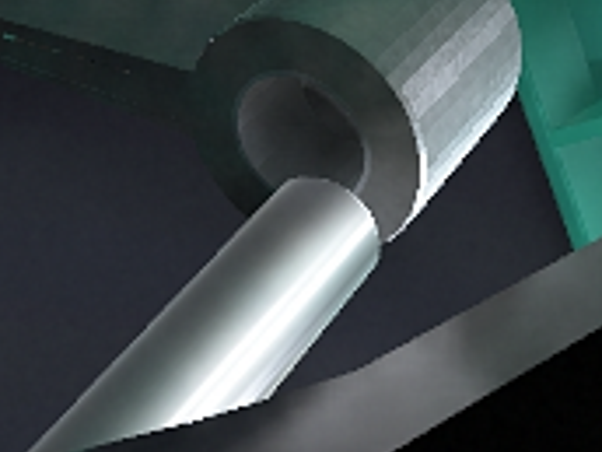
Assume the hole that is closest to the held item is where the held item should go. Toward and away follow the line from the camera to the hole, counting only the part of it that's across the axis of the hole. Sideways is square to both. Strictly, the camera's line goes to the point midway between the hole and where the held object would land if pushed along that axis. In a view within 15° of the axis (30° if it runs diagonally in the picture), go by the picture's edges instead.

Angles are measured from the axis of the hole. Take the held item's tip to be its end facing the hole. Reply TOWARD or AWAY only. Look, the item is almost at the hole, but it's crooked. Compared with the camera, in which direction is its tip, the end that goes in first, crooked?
TOWARD

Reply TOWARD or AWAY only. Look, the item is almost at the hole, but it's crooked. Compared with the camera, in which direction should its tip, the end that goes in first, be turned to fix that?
AWAY

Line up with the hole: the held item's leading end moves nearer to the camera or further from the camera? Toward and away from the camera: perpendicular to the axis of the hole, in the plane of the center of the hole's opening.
nearer
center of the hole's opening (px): (299, 141)
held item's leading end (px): (331, 221)
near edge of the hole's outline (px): (337, 100)
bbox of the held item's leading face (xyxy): [280, 170, 385, 271]
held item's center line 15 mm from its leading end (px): (231, 335)
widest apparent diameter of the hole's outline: 144 px
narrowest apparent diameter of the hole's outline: 107 px
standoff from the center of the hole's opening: 1.3 mm
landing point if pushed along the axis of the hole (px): (338, 213)
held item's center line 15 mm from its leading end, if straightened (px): (236, 325)
